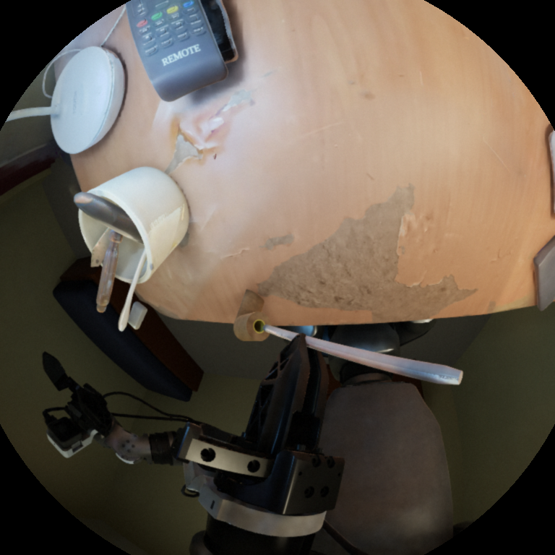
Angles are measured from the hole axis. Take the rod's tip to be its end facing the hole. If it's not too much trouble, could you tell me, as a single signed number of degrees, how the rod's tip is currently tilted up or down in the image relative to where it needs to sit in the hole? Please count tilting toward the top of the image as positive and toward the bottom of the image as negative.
+9°

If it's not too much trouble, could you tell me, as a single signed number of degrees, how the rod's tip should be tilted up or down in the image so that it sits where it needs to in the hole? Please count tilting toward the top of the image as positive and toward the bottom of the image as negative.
-9°

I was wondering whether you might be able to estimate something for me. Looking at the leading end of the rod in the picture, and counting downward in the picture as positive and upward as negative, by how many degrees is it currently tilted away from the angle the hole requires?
-9°

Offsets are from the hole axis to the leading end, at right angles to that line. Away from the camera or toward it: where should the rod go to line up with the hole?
Toward it

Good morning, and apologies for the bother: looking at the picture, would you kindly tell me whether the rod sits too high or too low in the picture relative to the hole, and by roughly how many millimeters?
Too low, by 2.4 mm

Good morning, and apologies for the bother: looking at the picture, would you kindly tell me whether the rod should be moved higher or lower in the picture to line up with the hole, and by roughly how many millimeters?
Higher, by 2.4 mm

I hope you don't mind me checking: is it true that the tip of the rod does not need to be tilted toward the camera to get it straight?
No

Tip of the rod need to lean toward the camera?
Yes
